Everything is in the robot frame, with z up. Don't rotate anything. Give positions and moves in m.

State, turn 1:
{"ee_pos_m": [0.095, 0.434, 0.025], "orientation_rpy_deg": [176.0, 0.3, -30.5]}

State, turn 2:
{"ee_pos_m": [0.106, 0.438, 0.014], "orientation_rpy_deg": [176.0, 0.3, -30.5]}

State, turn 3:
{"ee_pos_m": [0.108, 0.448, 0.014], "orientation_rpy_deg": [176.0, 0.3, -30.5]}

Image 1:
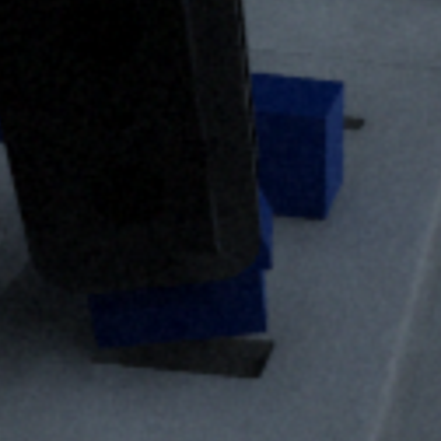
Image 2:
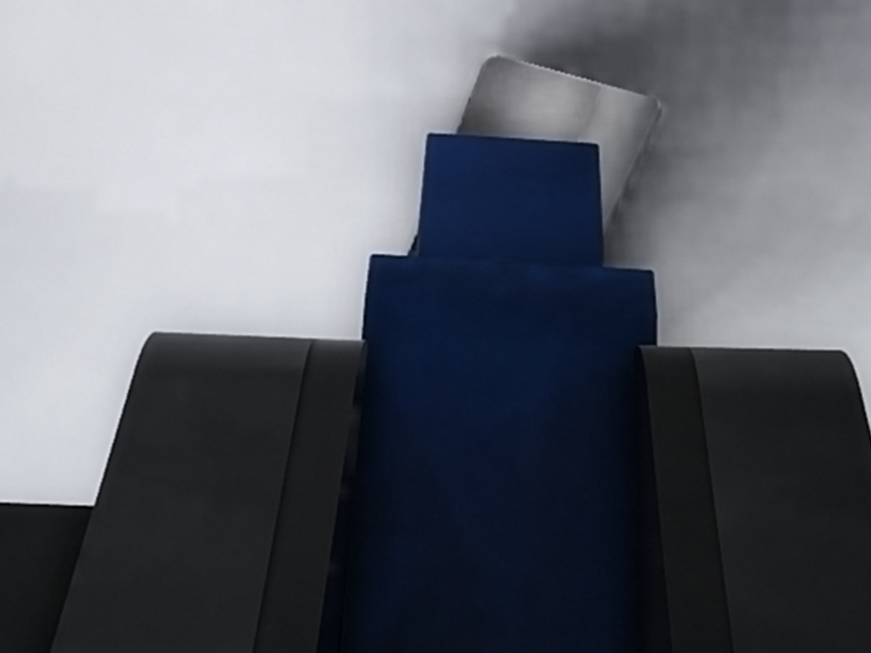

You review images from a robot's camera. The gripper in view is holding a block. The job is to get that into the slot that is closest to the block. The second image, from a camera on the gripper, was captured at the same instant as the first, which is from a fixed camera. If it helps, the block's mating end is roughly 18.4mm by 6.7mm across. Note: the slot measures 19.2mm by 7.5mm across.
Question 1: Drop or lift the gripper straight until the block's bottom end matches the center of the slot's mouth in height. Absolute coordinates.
[0.108, 0.448, 0.010]

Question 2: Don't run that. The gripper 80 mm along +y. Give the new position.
[0.108, 0.528, 0.014]

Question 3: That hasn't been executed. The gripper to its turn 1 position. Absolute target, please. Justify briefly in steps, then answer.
Now at [0.108, 0.448, 0.014]
Move by [-0.013, -0.014, 0.011]
x: 0.108 - 0.013 = 0.095
y: 0.448 - 0.014 = 0.434
z: 0.014 + 0.011 = 0.025
So: [0.095, 0.434, 0.025]
